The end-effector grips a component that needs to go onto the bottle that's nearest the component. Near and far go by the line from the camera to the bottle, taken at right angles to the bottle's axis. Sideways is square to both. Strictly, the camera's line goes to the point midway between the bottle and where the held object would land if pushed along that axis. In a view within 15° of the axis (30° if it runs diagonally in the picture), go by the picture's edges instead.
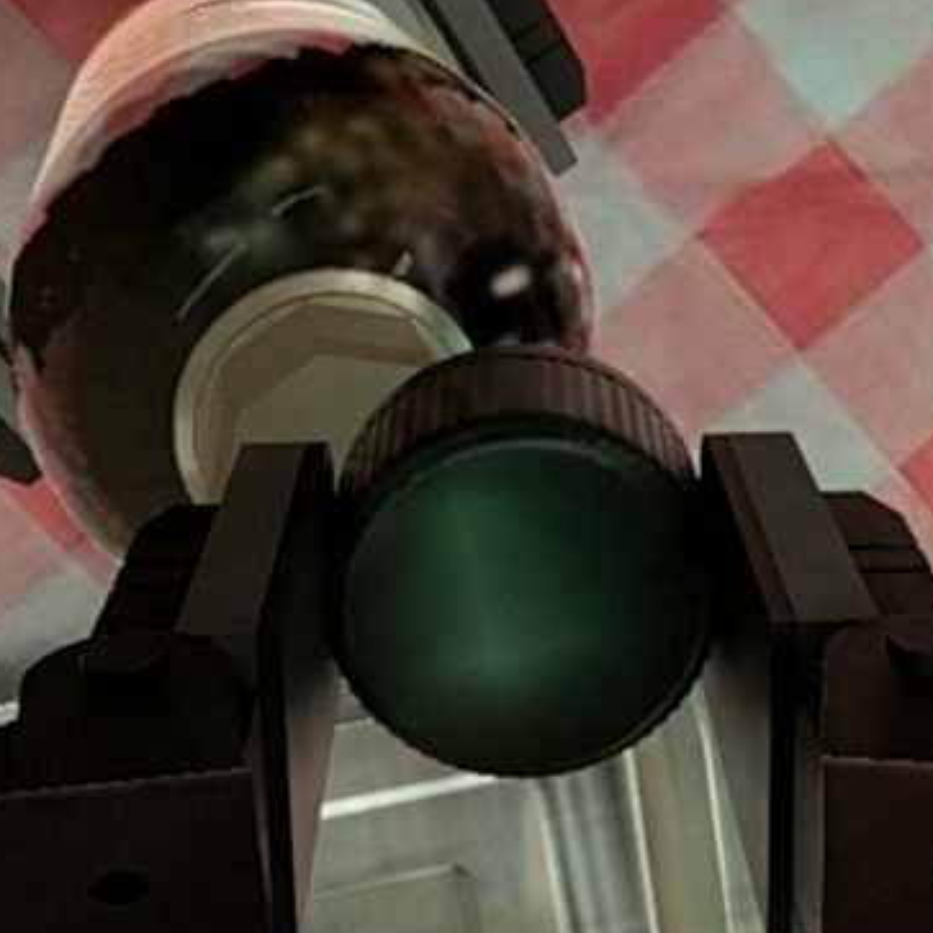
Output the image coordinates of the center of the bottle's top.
(349, 476)

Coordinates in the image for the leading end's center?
(518, 516)

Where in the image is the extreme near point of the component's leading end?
(450, 354)

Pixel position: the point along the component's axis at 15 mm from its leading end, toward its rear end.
(521, 595)

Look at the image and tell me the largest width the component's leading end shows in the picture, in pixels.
367 px

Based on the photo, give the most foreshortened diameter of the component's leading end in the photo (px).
339 px

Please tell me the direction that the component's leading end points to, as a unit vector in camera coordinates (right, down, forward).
[0.00, -0.27, 0.96]

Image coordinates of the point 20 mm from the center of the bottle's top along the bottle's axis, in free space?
(375, 558)

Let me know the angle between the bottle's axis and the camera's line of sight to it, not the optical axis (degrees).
18 degrees

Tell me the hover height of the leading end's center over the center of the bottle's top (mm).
8.3 mm

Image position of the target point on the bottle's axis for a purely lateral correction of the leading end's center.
(359, 508)

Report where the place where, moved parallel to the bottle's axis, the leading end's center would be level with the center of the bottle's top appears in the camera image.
(501, 485)

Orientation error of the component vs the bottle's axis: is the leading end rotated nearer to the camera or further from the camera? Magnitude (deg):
0 degrees

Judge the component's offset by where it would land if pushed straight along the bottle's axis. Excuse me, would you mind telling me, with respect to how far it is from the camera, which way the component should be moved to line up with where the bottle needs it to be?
Nearer the camera

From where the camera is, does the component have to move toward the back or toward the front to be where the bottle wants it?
front

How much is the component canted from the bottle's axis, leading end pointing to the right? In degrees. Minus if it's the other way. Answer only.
10

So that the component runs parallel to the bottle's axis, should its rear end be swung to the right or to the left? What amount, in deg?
Right, 10 degrees
